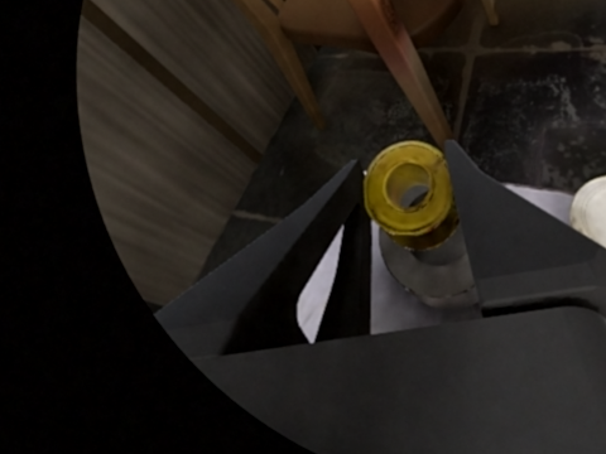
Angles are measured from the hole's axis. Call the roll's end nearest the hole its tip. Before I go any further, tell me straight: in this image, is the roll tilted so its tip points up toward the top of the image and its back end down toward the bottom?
Yes

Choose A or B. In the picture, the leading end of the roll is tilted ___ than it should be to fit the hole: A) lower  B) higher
B

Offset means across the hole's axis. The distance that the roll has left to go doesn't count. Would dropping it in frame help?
No

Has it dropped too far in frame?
Yes

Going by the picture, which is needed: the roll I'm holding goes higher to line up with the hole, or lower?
higher

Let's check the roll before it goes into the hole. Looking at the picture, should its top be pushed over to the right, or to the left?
Left

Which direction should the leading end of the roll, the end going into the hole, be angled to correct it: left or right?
right
